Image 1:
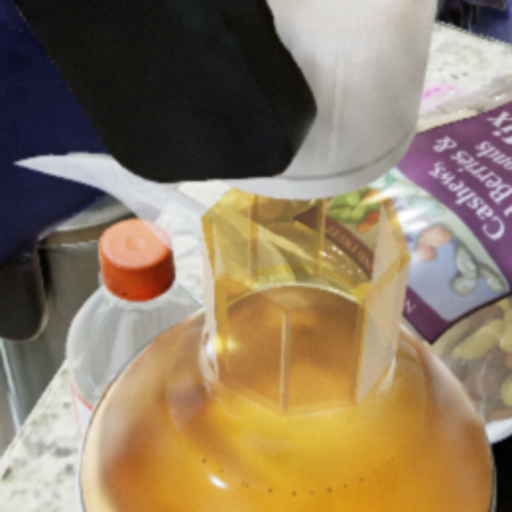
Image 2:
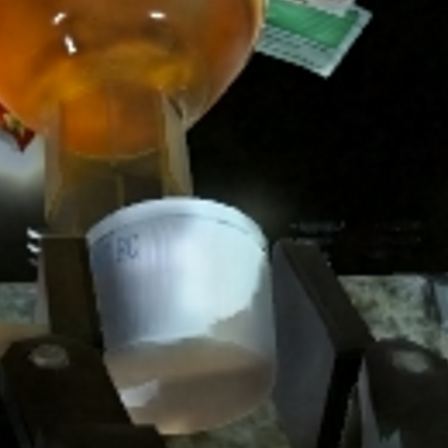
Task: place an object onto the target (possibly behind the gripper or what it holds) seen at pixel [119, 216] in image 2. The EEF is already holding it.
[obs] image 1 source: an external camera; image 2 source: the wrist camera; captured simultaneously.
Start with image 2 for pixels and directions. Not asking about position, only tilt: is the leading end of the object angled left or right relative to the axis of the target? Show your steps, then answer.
Leading end at (172, 259)
20 mm back along its center line: (178, 366)
If it were straight, that would be at (183, 363)
The difference has a component of 5.5 px left
At about 6.67 px/mm, that's 5.5 / 6.67 = 0.8 mm
Its rear end leans asin(0.8 / 20) = 2° that way, so its leading end points right
Final answer: right
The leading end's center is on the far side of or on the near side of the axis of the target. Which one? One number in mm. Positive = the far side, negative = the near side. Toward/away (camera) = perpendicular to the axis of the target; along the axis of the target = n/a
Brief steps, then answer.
Image 2: leading end at (172, 259), target at (119, 216)
Image 1: leading end at (288, 100), target at (307, 236)
Let g be the gap along the axis, d the offset away from image 2's camera, and s the offset to the right in image 2
s ≈ 8.0 mm
In image 2 it looks 7.5 mm out along the axis: 0.76 g + 0.65 d - 0.02 s = 7.5
In image 1 it looks -3.0 mm across the axis (right is positive): 0.99 d + 0.14 s = -3.0
Solving: g = 13.6 mm, d = -4.2 mm
Final answer: -4.2
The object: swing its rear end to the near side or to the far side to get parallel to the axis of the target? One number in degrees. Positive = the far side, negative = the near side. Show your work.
If it were straight, the object would be seen about 52° from end-on
It's seen about 53° from end-on
Its rear end leans 53 - 52 = 1° to the far side, so its leading end points to the near side
Final answer: -1
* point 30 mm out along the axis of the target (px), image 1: (319, 34)
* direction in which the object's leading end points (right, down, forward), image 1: [-0.20, 0.54, 0.82]
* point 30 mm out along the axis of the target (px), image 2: (131, 363)
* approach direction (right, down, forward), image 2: [0.00, -0.80, 0.59]
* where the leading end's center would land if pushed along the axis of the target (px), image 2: (164, 195)
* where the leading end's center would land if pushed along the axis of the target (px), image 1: (285, 185)
